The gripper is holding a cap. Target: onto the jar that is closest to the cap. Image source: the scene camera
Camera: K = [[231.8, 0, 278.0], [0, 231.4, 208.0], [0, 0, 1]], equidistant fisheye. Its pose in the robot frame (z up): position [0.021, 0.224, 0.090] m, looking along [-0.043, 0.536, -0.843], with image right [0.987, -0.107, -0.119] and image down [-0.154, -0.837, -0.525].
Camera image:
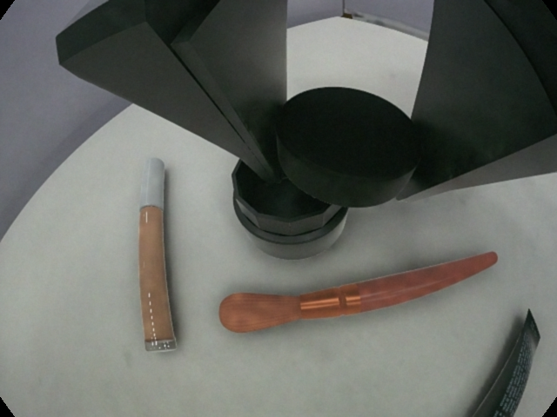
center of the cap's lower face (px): (345, 151)
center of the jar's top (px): (288, 170)
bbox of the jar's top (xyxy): [232, 133, 346, 221]
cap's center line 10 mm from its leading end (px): (350, 128)
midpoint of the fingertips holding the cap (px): (342, 153)
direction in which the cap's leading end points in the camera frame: [0.05, 0.53, 0.84]
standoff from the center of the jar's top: 4.3 mm
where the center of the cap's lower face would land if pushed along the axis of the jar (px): (344, 159)
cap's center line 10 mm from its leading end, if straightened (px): (348, 128)

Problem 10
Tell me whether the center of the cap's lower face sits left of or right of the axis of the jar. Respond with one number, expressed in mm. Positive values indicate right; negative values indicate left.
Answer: 19.8

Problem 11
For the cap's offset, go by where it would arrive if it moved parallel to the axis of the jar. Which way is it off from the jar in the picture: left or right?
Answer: Right

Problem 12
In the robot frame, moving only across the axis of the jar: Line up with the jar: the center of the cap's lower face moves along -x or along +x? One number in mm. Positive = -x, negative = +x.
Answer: 20.7

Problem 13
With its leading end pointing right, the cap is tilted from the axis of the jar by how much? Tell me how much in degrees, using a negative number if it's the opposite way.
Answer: -4

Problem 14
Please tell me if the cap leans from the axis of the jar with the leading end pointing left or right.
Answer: left

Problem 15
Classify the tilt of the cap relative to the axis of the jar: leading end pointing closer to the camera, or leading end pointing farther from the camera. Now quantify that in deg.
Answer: closer, 1°

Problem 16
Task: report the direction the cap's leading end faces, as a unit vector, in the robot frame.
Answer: [-0.07, 0.00, -1.00]

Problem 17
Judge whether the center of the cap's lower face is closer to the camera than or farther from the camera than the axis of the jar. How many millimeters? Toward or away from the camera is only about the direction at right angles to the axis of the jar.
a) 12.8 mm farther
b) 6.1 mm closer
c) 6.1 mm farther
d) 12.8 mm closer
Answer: c

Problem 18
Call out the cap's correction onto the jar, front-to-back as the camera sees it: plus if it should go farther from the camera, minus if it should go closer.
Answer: -6.1 mm

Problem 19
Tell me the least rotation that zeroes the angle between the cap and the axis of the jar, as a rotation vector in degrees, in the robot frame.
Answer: [0, -4, 0]
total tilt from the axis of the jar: 4°
